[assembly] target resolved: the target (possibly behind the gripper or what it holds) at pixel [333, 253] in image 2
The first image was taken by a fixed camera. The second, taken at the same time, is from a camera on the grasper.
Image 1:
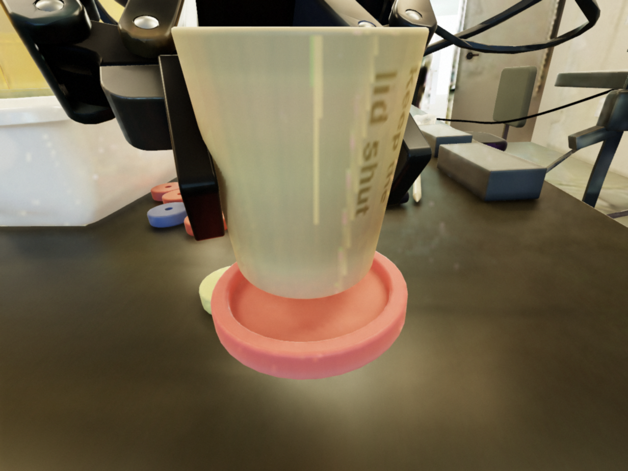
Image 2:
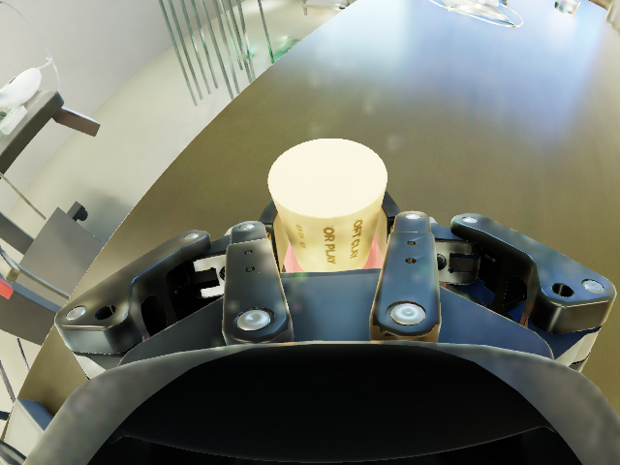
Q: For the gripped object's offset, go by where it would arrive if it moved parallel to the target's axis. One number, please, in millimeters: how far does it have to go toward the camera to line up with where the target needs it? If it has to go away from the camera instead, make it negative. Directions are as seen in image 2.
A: -3 mm
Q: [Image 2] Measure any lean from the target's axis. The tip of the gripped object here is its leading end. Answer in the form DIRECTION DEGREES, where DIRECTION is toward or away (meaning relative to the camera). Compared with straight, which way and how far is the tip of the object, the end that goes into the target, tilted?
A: toward 8
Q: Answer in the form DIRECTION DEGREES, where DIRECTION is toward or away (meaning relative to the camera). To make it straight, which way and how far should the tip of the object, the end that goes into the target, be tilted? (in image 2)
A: away 8
